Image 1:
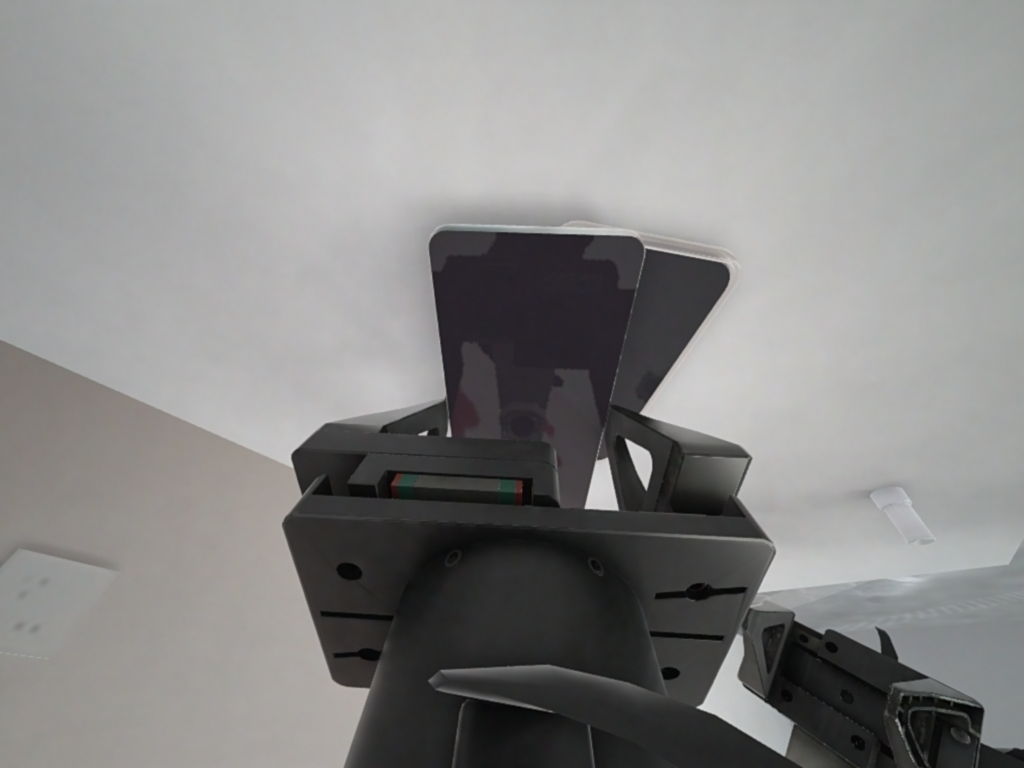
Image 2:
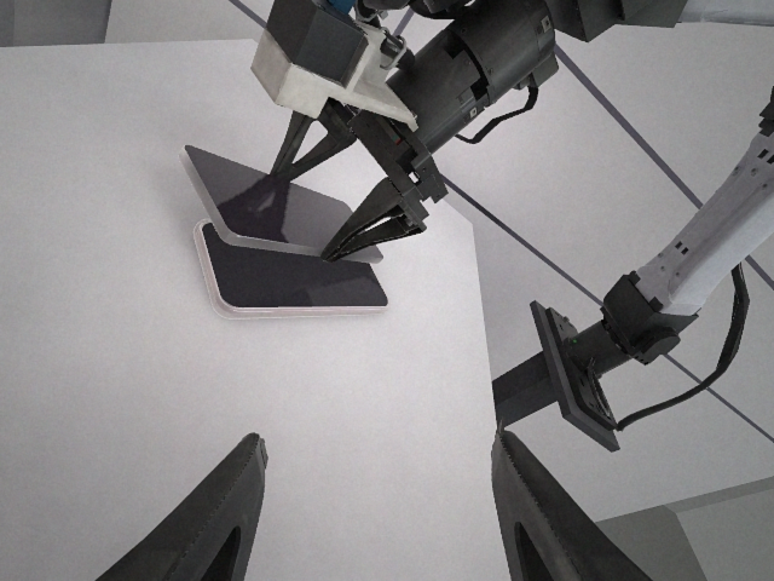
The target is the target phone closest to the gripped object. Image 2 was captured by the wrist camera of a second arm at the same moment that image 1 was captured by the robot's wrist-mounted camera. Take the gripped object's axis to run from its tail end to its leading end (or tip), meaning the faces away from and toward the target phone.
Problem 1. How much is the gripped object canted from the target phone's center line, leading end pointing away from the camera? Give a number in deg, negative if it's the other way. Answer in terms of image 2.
-8.1
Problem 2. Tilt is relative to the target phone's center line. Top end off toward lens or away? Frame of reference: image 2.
away
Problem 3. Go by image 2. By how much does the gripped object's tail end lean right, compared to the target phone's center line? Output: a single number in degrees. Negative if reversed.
+5.4
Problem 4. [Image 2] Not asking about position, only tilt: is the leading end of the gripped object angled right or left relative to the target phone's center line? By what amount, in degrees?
5.4 degrees left
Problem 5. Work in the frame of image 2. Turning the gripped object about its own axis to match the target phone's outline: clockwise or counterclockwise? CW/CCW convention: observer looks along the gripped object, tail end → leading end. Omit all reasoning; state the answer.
Clockwise
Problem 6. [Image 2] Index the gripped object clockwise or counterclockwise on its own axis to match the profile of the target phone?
Clockwise
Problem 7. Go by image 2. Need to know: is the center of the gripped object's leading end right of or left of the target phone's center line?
Left
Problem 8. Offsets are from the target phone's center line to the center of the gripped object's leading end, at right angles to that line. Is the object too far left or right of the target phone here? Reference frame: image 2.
left
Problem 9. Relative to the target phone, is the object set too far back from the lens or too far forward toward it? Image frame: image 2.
Too far back from the lens, 20.2 mm.
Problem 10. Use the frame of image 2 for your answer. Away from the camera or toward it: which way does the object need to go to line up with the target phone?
toward
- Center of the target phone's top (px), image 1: [591, 382]
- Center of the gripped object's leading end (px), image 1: [526, 406]
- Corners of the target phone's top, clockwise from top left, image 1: [561, 230], [745, 265], [606, 462], [502, 449]
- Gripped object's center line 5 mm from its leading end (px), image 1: [526, 413]
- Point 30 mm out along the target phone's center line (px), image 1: [598, 429]
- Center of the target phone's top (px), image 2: [309, 269]
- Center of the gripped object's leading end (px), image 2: [299, 221]
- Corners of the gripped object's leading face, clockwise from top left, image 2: [173, 152], [340, 208], [379, 265], [222, 245]
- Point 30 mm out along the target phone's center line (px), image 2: [329, 243]
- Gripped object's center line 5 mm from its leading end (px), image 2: [303, 216]
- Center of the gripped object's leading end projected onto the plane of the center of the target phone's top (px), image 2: [289, 236]
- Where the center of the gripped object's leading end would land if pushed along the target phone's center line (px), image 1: [527, 380]
